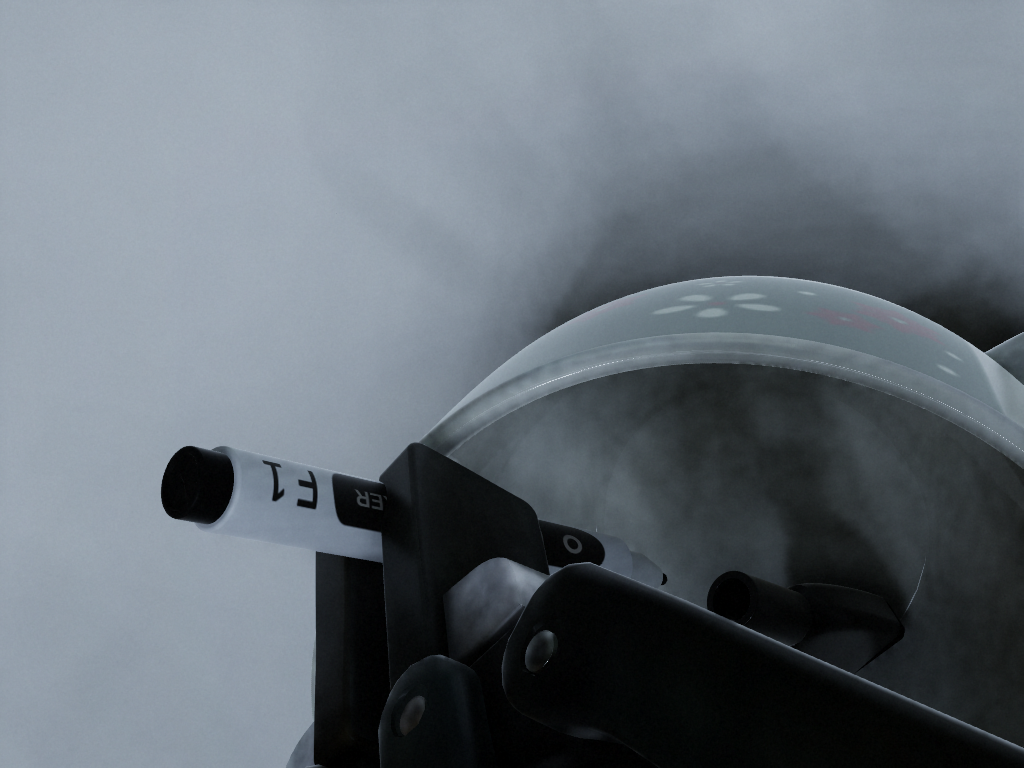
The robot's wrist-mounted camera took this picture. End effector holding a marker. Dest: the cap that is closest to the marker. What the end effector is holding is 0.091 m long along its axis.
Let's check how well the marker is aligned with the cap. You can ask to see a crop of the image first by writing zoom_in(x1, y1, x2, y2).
zoom_in(500, 400, 770, 670)
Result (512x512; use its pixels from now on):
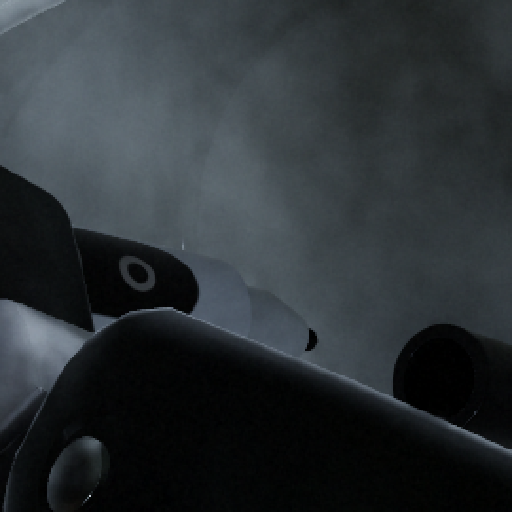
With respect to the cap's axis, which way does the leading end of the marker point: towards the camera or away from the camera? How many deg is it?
Away, 1°
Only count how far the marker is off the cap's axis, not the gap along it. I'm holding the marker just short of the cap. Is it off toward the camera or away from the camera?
It's off away from the camera.
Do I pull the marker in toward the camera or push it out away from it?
Pull it in toward the camera, 2 mm.
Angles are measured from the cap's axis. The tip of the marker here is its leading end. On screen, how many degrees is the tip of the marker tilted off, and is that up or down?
4°, up
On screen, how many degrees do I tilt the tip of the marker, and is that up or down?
4°, down
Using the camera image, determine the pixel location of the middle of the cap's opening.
(438, 379)
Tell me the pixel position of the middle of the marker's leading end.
(317, 342)
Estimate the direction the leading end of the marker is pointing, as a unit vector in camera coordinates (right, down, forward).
[0.68, 0.23, 0.70]
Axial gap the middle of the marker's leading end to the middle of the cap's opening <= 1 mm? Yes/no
No
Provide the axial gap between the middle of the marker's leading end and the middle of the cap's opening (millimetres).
15 mm
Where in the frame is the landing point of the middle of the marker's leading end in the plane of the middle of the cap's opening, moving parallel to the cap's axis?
(416, 374)
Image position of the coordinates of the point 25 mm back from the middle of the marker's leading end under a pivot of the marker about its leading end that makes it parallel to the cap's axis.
(131, 280)
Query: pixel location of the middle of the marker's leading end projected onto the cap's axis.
(340, 347)
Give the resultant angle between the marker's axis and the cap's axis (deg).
4°
